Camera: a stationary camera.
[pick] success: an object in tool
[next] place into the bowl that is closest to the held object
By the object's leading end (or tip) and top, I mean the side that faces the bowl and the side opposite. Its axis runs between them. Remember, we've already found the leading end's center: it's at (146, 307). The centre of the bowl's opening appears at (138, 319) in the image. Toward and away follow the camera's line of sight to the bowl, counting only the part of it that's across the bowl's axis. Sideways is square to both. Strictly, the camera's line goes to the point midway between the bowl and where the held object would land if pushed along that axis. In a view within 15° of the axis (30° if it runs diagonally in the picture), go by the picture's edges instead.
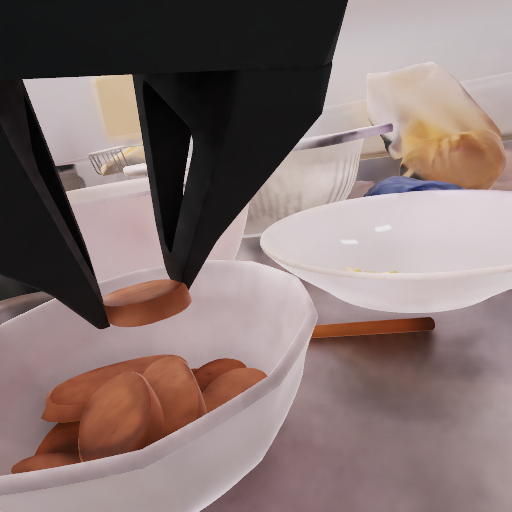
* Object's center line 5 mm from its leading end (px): (141, 292)
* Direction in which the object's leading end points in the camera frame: [0.25, 0.96, 0.12]
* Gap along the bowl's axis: 6 mm
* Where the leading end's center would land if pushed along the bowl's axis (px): (150, 323)
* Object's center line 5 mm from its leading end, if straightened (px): (142, 293)
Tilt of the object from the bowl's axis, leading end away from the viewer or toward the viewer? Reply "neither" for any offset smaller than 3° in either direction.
Toward
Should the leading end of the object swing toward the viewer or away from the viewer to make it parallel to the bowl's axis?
Away
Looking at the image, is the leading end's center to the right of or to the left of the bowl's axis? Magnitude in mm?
Right, 3 mm
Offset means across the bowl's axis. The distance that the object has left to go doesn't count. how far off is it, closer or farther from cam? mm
closer, 6 mm
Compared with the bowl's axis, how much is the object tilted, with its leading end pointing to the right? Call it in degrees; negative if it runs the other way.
1
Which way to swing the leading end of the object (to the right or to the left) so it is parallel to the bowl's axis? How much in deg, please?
Left, 1°
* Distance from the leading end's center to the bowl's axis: 7 mm
